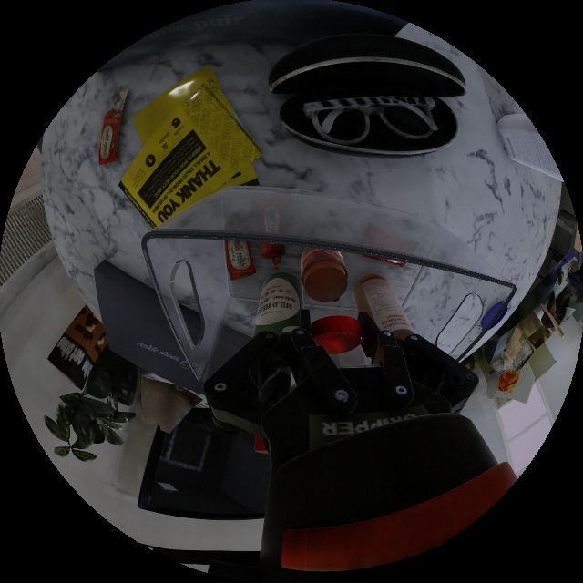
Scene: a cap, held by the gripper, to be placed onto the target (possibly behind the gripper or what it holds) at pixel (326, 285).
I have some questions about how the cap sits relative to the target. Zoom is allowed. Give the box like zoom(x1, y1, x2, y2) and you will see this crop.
zoom(260, 230, 420, 390)
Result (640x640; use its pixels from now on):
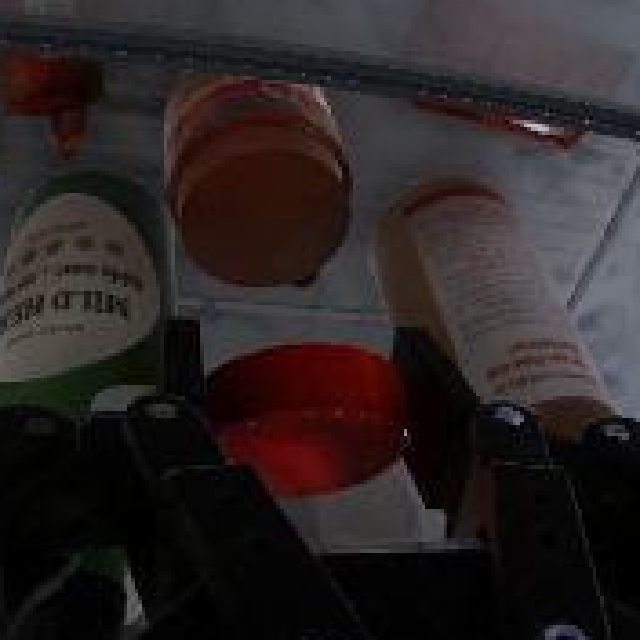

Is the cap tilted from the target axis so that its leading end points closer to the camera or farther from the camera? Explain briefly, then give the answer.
Leading end at [295, 401]
10 mm back along its center line: [300, 445]
If it were straight, that would be at [301, 440]
The difference has a component of 5.5 px farther from the camera
At about 2.99 px/mm, that's 5.5 / 2.99 = 1.8 mm
Its tail end leans asin(1.8 / 10) = 10° that way, so its leading end points closer to the camera
So: Closer

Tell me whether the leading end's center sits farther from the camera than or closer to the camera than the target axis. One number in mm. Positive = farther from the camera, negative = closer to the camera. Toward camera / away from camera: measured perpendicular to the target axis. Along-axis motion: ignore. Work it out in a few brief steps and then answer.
Leading end at [295, 401], target at [266, 223]
Gap along the axis ≈ 39.9 mm
Pushed straight on, it lands at [273, 274]
Its miss has a component of 51.7 px farther from the camera
Scale that way ≈ 3.3 px/mm
Offset = 51.7 / 3.3 = 15.7 mm
So: 15.7

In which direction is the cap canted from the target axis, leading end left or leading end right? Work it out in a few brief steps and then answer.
Leading end at [295, 401]
10 mm back along its center line: [300, 445]
If it were straight, that would be at [301, 440]
The difference has a component of 2.4 px left
At about 5.07 px/mm, that's 2.4 / 5.07 = 0.5 mm
Its tail end leans asin(0.5 / 10) = 3° that way, so its leading end points right
So: Right

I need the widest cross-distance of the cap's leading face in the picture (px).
216 px

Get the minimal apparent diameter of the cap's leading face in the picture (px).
105 px

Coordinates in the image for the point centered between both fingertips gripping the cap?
[293, 360]

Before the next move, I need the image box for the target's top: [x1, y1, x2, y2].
[179, 149, 350, 288]

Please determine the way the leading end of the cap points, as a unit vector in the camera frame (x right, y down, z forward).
[0.02, -0.76, 0.65]

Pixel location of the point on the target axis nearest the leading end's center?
[290, 349]
